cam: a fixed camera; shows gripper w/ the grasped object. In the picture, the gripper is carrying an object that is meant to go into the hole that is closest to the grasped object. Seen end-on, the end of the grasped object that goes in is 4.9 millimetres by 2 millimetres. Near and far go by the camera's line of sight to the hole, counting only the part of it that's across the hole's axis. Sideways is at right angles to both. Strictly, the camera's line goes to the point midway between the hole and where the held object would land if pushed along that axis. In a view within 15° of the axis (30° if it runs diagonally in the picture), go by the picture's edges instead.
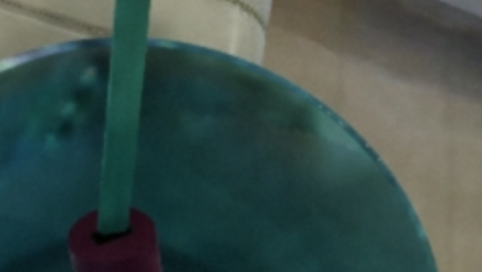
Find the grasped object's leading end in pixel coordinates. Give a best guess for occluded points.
(112, 231)

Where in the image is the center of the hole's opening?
(112, 233)

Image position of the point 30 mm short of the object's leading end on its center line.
(126, 62)

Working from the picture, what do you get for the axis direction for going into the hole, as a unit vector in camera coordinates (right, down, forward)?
[-0.11, 0.76, 0.64]

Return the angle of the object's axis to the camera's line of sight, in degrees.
56°

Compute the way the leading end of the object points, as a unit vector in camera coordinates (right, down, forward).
[-0.24, 0.85, 0.47]

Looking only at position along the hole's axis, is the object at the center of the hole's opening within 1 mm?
Yes

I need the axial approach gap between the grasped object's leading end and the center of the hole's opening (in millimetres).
1 mm

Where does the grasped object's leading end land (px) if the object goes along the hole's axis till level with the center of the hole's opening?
(113, 233)

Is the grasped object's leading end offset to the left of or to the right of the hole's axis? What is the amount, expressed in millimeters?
0 mm

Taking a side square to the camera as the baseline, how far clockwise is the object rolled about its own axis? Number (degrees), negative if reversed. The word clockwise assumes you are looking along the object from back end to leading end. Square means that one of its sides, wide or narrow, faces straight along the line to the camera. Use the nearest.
-20

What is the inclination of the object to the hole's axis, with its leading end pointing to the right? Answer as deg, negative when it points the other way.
-12

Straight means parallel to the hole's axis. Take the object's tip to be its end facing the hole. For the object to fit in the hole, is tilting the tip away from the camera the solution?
Yes

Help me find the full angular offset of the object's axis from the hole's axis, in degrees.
14°

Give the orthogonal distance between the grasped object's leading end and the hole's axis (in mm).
0 mm
